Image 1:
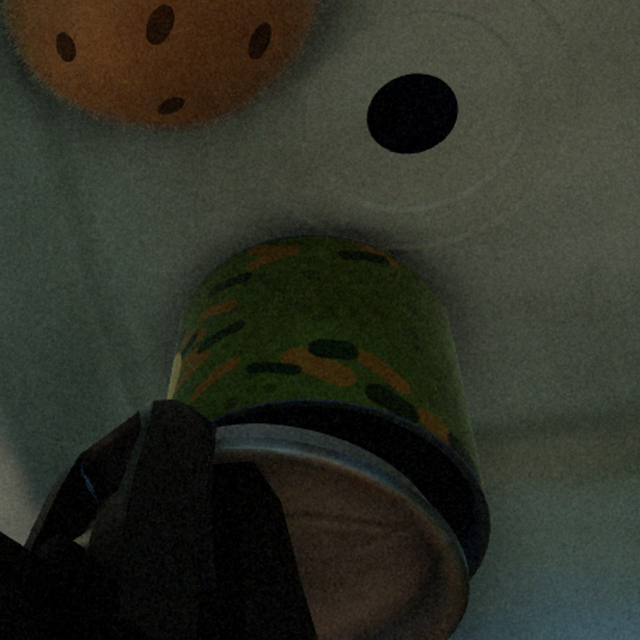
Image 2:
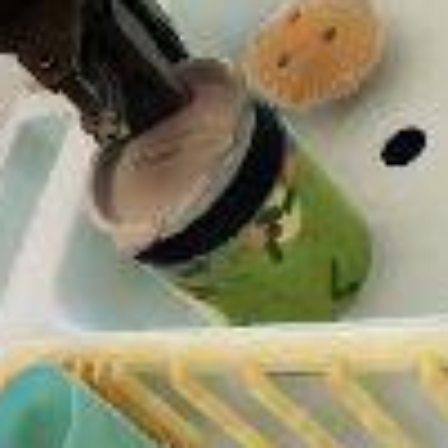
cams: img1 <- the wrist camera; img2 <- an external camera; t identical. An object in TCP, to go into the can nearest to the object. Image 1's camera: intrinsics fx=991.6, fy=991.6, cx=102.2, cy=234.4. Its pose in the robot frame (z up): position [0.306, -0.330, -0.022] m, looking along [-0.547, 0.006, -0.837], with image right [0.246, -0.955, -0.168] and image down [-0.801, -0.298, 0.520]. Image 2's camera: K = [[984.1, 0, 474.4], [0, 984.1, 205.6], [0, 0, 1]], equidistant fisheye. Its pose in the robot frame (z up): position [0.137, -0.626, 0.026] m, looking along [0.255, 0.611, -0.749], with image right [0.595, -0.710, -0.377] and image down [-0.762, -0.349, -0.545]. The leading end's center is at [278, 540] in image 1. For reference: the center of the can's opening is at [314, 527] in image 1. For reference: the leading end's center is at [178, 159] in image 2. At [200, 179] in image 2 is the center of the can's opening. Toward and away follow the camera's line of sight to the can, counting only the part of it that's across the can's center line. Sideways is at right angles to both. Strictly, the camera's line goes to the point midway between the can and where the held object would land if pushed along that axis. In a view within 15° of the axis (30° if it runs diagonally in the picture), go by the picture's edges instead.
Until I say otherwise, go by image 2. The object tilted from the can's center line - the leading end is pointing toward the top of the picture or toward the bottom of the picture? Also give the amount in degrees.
up, 3°

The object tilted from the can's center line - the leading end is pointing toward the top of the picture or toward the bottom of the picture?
up

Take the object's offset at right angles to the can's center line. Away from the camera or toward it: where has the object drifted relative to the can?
Away from it

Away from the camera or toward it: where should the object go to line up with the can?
Toward it

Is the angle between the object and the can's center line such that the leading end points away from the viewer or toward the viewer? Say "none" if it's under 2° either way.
none
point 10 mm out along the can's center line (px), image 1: [314, 570]
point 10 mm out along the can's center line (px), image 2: [181, 160]
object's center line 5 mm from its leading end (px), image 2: [168, 150]
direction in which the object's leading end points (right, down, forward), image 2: [0.43, 0.51, 0.74]
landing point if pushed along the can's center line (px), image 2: [189, 170]
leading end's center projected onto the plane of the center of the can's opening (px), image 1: [278, 514]

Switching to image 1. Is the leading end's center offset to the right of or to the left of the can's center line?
left

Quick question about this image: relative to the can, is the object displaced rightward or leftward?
It's displaced leftward.
